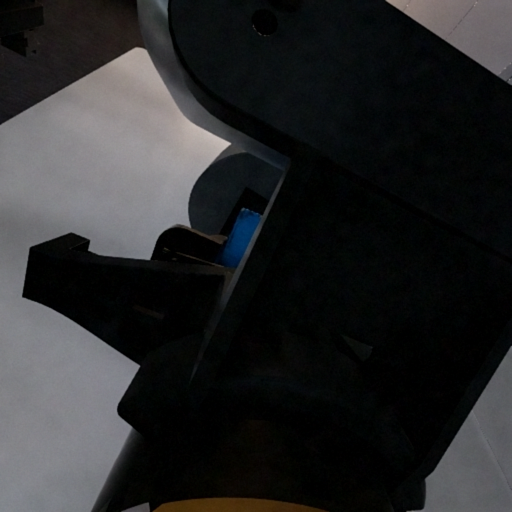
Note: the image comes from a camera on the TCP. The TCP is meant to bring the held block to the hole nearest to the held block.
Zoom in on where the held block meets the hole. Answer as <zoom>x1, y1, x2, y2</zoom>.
<zoom>190, 130, 400, 340</zoom>
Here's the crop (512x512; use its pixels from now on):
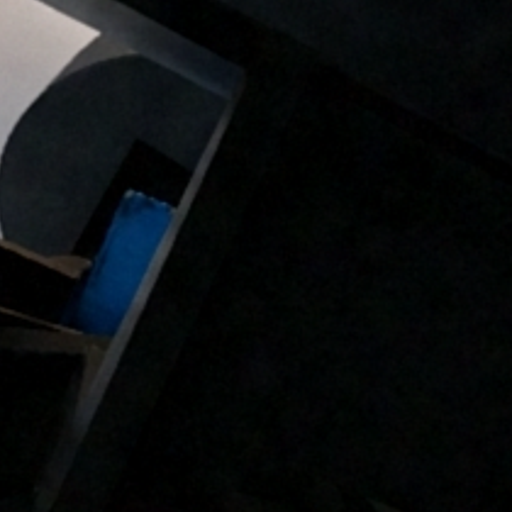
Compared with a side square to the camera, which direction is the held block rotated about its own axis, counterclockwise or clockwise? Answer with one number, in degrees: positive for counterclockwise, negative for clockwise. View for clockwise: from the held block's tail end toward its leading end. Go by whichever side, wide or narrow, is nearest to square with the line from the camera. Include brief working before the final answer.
Across its leading end, its midline runs from [106, 232] to [256, 298]
Square to the camera, that would run from [104, 240] to [261, 291]
So it's rolled about 10° clockwise
Answer: -10
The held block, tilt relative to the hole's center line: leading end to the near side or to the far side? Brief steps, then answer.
Leading end at [182, 266]
10 mm back along its center line: [174, 293]
If it were straight, that would be at [176, 286]
The difference has a component of 8.3 px to the far side
At about 2.58 px/mm, that's 8.3 / 2.58 = 3.2 mm
Its tail end leans asin(3.2 / 10) = 19° that way, so its leading end points to the near side
Answer: near side
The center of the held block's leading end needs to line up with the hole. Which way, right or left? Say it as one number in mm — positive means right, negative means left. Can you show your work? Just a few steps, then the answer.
Leading end at [182, 266], hole at [171, 244]
Gap along the axis ≈ 9.7 mm
Pushed straight in, it lands at [188, 247]
Its miss has a component of 17.1 px right
Scale that way ≈ 3.16 px/mm
Offset = 17.1 / 3.16 = 5.4 mm
Answer: -5.4
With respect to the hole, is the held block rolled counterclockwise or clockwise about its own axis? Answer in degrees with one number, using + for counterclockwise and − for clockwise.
+6
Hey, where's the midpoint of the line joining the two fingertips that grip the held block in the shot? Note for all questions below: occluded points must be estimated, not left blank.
[160, 323]
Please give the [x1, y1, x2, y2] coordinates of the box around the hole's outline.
[68, 137, 288, 330]
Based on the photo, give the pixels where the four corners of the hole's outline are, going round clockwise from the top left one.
[136, 137], [288, 231], [199, 330], [68, 257]
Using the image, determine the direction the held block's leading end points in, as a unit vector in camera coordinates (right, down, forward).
[0.28, -0.83, 0.48]
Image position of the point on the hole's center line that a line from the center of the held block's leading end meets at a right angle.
[165, 263]
